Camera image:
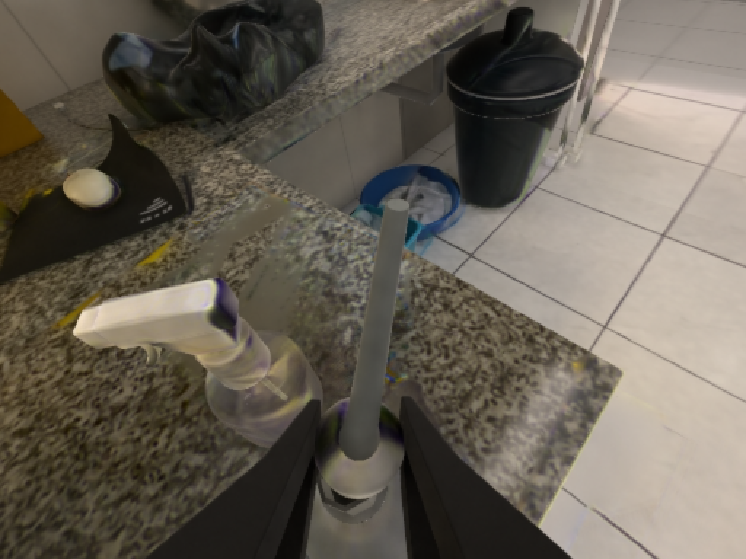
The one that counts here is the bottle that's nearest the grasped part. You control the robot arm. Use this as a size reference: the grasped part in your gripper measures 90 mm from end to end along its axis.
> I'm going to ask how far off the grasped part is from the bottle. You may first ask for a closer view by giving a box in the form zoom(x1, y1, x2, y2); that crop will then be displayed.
zoom(210, 340, 420, 550)
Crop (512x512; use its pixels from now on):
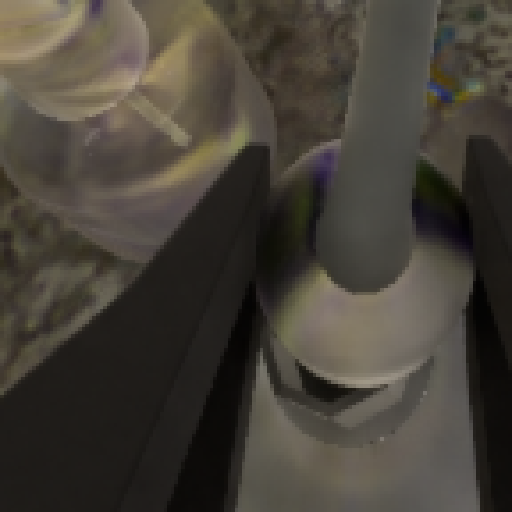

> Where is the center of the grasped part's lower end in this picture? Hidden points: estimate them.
(363, 273)

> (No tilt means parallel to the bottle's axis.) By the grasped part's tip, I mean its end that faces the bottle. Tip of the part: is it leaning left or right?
Left.

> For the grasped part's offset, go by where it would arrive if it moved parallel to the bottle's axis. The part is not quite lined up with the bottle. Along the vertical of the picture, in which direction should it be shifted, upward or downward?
Downward

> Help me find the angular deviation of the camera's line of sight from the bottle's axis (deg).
15 degrees

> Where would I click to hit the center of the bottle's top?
(330, 325)

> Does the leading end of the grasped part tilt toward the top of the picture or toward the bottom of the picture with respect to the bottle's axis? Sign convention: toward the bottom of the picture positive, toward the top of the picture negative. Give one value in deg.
-4

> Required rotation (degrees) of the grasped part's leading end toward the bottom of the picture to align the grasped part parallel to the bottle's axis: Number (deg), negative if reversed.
4

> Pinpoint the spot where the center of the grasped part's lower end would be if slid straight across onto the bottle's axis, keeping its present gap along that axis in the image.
(323, 319)

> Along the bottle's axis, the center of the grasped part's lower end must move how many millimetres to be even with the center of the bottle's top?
Hard to tell when looking along the axis: about 0 to 11 mm. A look from the side would help.

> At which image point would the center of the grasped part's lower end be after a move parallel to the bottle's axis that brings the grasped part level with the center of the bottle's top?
(368, 281)

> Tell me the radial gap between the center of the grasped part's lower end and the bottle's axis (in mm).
7.2 mm
